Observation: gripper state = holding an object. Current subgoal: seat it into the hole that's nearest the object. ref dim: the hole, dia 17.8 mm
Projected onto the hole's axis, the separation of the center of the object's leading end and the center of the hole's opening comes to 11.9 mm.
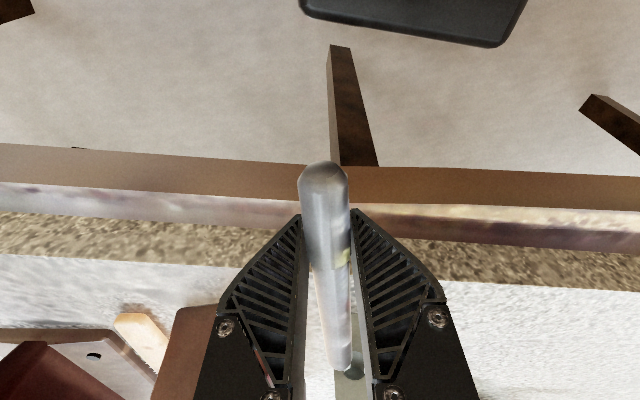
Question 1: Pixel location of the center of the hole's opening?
(354, 365)

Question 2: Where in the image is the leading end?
(339, 359)

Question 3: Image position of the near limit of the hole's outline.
(355, 380)

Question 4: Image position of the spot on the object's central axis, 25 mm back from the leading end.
(338, 339)

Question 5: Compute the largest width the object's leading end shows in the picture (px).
24

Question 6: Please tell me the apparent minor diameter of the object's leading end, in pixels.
23

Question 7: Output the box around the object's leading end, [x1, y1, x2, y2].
[328, 347, 351, 371]

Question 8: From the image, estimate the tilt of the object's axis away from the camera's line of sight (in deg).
24

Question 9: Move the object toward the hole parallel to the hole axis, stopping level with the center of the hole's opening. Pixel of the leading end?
(340, 365)

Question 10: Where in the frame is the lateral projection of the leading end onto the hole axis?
(353, 358)

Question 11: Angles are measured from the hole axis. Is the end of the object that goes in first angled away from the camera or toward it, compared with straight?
toward

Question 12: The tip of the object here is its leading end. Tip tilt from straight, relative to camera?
4° toward the camera.

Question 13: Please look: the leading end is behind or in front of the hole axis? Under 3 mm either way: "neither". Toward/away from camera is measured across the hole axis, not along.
neither

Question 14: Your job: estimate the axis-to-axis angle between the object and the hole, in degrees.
4
